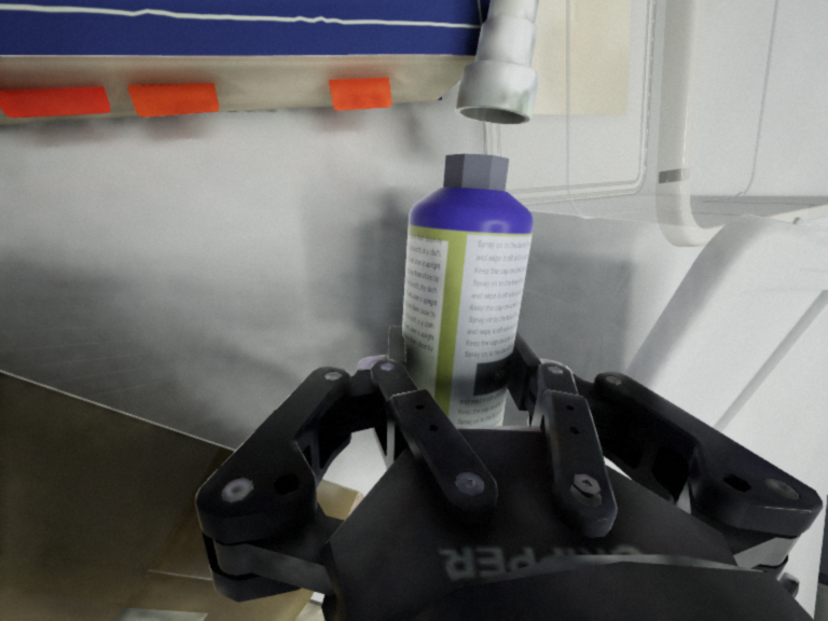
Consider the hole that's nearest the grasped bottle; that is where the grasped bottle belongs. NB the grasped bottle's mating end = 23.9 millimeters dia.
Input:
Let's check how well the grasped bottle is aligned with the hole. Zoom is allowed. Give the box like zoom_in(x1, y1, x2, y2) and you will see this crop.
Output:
zoom_in(320, 0, 720, 400)
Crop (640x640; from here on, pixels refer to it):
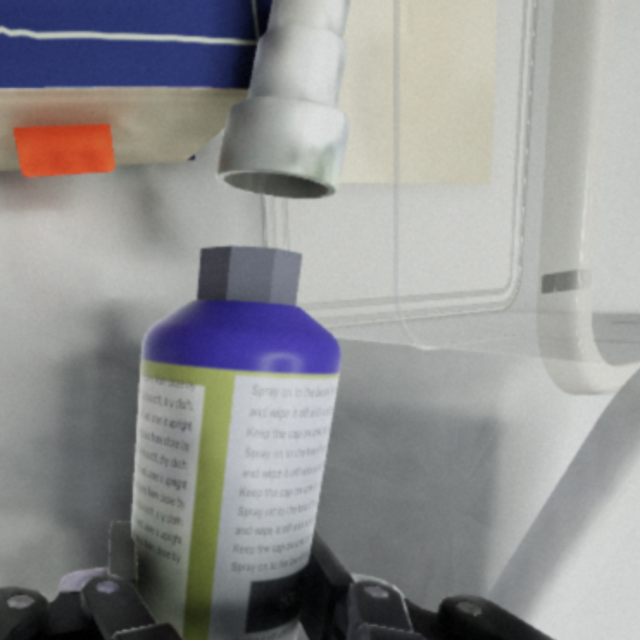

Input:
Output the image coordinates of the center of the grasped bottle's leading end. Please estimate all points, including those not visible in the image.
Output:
(250, 253)

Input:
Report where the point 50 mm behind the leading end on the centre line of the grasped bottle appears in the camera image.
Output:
(228, 452)

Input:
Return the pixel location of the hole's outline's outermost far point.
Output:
(273, 195)

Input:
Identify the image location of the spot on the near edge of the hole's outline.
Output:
(278, 173)

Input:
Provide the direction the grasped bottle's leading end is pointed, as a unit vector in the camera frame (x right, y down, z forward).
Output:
[0.06, -0.95, -0.30]

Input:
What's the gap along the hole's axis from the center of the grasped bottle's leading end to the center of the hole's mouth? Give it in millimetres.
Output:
18 mm

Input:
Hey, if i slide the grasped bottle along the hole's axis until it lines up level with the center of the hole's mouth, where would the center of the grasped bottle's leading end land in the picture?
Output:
(265, 171)

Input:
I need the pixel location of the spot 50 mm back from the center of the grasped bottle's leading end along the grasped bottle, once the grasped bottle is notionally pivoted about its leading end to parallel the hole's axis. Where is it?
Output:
(213, 449)

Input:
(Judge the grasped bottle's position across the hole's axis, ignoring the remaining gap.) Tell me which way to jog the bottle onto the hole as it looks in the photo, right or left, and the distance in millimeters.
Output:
Right, 3 millimeters

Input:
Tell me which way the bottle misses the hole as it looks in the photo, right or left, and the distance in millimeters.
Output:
Left, 3 millimeters

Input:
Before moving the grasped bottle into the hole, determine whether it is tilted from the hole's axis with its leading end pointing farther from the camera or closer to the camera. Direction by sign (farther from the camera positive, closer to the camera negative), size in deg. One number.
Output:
2

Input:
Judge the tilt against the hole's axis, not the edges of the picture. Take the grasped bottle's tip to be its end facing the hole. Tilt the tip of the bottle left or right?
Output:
Right

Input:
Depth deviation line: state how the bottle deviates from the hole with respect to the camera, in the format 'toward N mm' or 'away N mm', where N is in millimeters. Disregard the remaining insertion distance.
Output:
toward 14 mm

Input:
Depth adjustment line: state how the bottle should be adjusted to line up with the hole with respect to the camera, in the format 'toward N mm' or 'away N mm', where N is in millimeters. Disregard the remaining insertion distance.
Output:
away 14 mm
